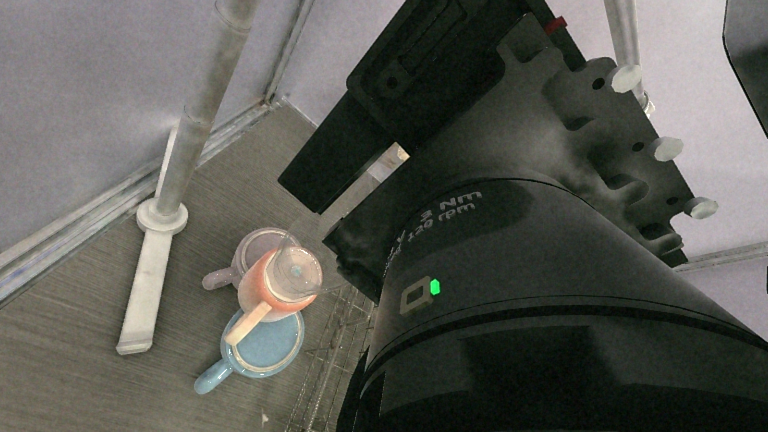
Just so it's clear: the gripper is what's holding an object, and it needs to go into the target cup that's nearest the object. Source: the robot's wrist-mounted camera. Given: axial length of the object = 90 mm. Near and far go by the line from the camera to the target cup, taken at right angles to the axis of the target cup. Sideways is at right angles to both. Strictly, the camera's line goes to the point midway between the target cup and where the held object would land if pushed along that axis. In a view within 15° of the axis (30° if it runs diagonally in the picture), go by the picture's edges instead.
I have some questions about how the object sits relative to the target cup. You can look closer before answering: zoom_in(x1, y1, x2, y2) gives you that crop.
zoom_in(230, 170, 410, 350)
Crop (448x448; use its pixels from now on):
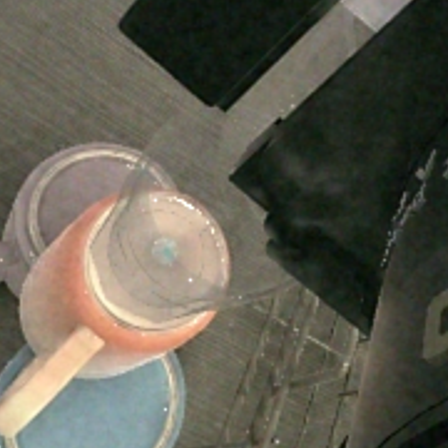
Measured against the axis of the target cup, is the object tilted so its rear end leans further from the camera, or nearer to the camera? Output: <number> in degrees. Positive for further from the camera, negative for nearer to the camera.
-1.5
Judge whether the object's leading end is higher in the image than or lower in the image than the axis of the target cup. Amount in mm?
lower, 7.5 mm
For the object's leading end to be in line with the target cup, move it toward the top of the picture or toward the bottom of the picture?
up
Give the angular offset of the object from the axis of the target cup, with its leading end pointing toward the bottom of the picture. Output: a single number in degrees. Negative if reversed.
-1.2
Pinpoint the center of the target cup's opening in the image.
[244, 194]
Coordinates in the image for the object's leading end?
[296, 181]
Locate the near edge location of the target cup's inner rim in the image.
[166, 245]
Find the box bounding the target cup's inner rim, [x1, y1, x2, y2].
[148, 109, 323, 289]
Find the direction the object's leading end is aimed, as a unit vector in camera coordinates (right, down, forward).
[-0.62, 0.39, 0.68]
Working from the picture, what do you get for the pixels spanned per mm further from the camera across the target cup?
2.1
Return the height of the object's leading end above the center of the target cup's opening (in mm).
32.1 mm
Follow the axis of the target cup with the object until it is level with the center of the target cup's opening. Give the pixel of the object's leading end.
[254, 209]
